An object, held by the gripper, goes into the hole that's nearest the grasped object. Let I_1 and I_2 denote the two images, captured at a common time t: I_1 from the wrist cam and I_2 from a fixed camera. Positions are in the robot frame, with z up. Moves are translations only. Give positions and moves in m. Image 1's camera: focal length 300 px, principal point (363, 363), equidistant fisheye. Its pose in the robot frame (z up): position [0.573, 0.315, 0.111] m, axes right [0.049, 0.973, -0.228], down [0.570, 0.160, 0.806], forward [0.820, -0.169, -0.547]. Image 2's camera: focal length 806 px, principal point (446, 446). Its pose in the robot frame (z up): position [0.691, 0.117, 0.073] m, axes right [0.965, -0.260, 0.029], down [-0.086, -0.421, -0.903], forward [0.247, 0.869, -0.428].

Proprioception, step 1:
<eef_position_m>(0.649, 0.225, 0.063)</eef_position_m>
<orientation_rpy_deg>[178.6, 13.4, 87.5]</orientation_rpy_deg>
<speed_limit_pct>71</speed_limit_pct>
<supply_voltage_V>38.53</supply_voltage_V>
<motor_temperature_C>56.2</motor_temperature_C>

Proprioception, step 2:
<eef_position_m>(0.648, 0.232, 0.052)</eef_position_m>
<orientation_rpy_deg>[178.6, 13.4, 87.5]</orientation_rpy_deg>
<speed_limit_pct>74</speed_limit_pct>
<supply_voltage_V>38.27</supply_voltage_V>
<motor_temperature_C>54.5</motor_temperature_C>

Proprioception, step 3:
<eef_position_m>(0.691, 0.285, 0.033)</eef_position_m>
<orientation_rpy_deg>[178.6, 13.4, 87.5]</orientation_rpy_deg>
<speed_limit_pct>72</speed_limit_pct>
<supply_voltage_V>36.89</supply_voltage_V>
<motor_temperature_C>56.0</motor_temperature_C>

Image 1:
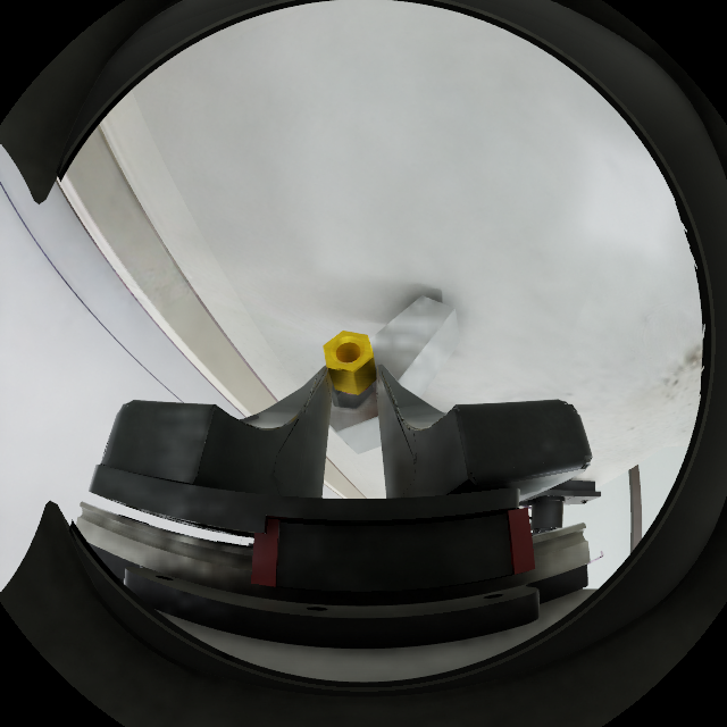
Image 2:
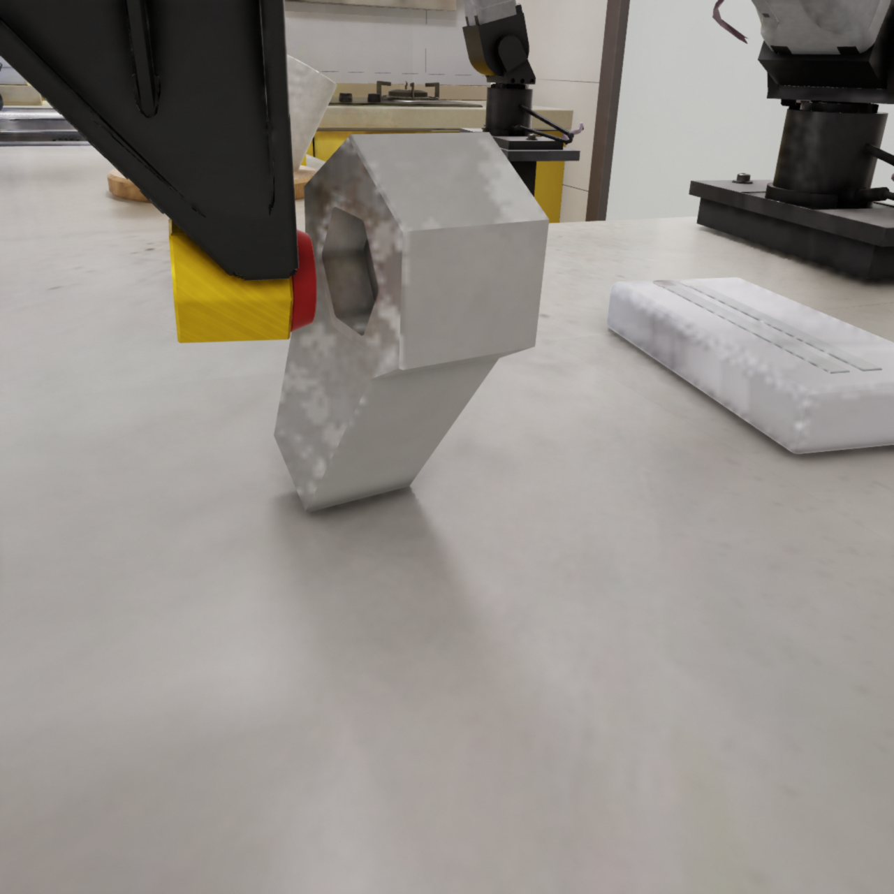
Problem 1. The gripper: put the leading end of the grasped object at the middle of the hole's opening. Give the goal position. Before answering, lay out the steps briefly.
Now at (0.691, 0.285, 0.033)
Move by (0.008, -0.002, 0.002)
x: 0.691 + 0.008 = 0.699
y: 0.285 - 0.002 = 0.283
z: 0.033 + 0.002 = 0.035
Answer: (0.699, 0.283, 0.035)
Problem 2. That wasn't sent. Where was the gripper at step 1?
(0.649, 0.225, 0.063)
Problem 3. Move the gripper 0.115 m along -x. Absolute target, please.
(0.576, 0.285, 0.033)
